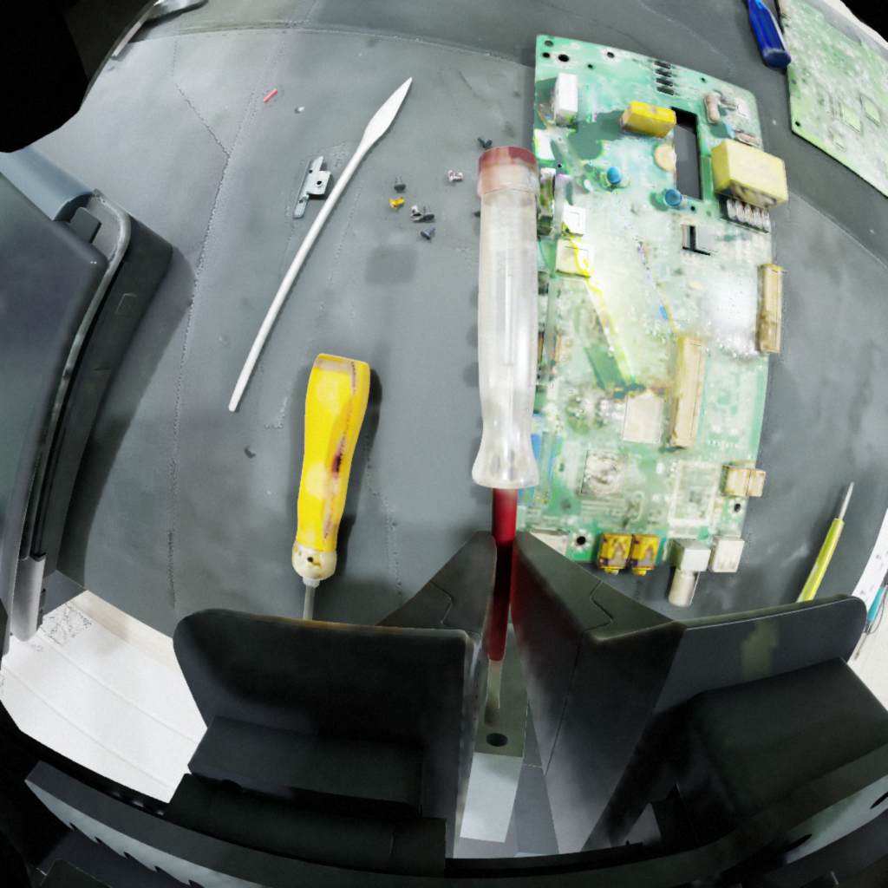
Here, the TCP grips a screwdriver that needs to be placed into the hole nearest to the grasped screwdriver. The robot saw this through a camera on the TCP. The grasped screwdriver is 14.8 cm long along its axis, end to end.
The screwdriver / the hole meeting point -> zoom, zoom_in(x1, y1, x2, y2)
zoom_in(400, 650, 540, 790)
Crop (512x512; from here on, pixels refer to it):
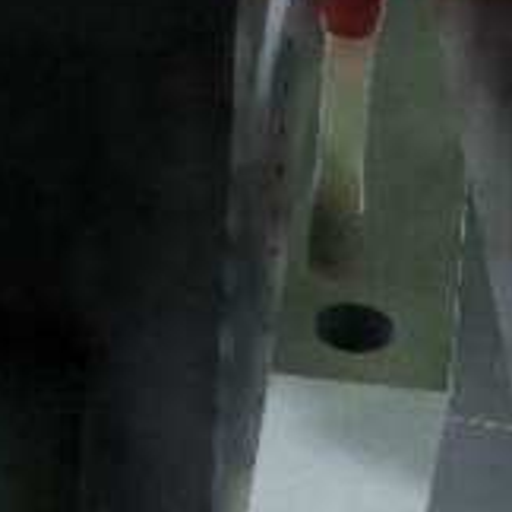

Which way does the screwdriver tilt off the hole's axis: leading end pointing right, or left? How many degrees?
Right, 1.3 degrees

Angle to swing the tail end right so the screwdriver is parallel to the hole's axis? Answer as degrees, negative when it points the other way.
1.3

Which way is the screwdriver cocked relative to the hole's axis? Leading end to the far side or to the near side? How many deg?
Near side, 4.6 degrees

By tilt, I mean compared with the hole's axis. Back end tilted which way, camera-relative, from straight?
Away from the camera.

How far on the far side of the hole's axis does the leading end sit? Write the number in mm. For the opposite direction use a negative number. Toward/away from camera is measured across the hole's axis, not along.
3.3

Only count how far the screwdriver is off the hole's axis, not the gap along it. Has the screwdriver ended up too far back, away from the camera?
Yes

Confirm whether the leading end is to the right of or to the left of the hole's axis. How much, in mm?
Left, 2.2 mm

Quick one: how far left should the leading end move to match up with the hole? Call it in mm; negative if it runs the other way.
-2.2
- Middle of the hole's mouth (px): [353, 327]
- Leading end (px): [329, 278]
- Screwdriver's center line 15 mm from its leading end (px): [344, 115]
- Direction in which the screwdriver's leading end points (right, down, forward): [-0.03, 1.00, 0.05]
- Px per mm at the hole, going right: 13.8
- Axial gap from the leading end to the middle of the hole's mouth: 1.8 mm
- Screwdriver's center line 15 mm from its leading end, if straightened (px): [347, 125]
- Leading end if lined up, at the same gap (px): [355, 310]
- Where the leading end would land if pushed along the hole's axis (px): [327, 295]
